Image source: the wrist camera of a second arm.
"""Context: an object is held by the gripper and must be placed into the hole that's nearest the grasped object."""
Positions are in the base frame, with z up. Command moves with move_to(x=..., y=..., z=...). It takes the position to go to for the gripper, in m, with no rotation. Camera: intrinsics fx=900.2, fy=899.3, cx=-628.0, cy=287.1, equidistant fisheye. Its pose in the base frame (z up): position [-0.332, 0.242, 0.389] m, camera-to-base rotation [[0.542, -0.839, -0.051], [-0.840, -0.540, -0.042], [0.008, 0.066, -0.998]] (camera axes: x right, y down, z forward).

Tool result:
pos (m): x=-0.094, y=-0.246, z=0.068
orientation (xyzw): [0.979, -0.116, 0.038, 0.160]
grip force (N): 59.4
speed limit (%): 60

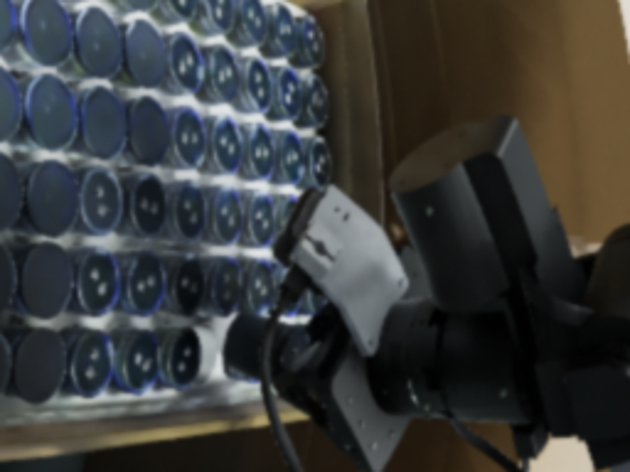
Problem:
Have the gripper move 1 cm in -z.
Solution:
move_to(x=-0.094, y=-0.246, z=0.058)
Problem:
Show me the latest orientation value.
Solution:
[0.979, -0.116, 0.038, 0.160]
